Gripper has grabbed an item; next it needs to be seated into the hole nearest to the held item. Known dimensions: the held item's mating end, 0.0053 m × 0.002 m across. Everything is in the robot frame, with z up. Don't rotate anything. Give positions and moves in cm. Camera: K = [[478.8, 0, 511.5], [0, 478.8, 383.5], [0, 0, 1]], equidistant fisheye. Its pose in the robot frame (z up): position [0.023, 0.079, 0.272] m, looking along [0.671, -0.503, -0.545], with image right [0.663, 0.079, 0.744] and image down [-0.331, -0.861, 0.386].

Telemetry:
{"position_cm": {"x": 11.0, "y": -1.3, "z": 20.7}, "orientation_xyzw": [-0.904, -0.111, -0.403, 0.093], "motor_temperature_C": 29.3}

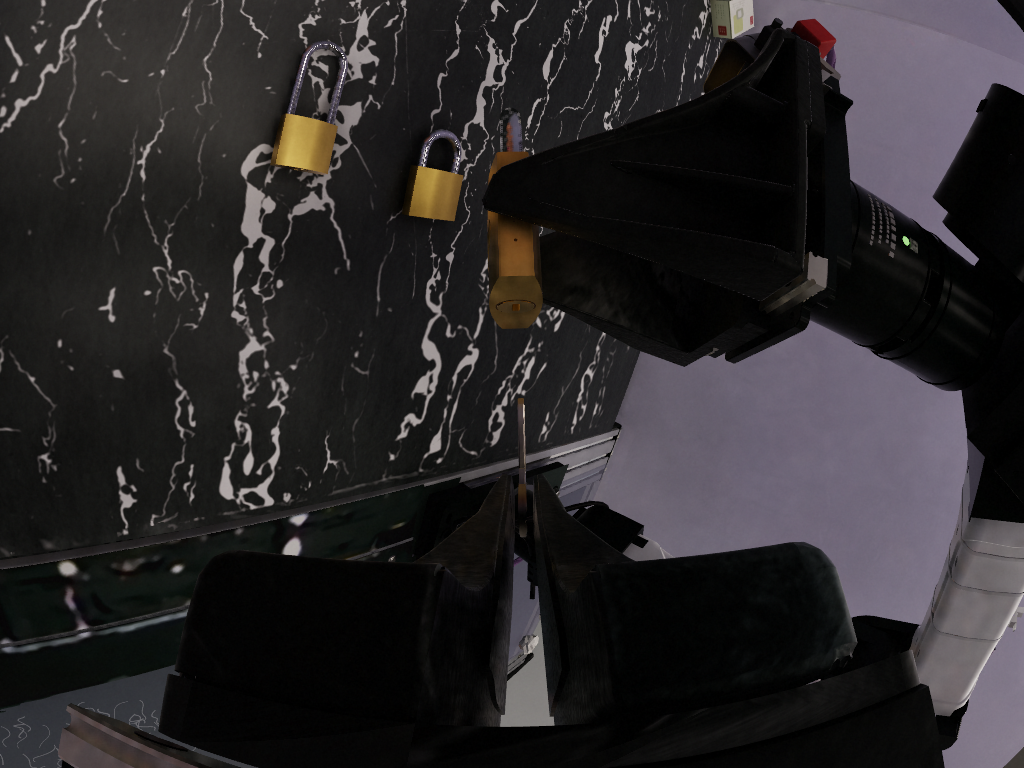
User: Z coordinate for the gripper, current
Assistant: 20.7 cm
